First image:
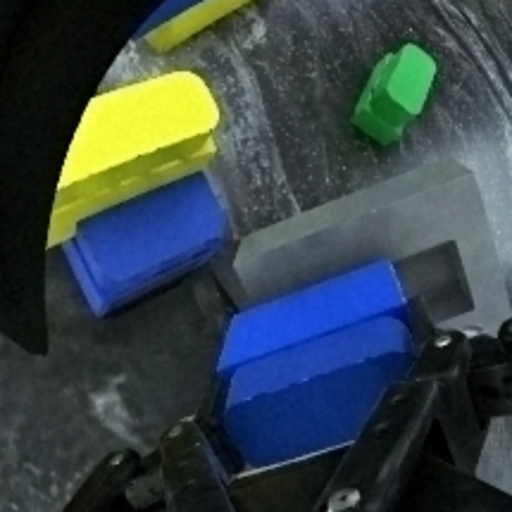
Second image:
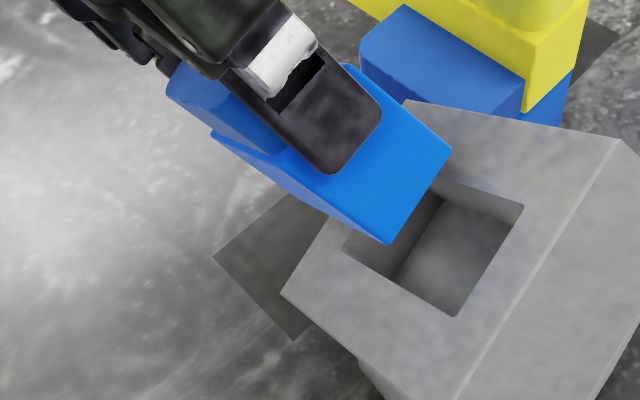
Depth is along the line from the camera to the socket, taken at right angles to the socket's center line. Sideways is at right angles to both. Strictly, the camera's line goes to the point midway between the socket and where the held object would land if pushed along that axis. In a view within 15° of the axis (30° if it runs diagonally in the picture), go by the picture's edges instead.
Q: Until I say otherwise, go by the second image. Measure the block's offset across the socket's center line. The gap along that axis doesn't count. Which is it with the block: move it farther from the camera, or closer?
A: Move it closer to the camera, 26.8 mm.

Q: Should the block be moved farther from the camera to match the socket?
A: No

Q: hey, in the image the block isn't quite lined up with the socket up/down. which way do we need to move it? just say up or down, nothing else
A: down
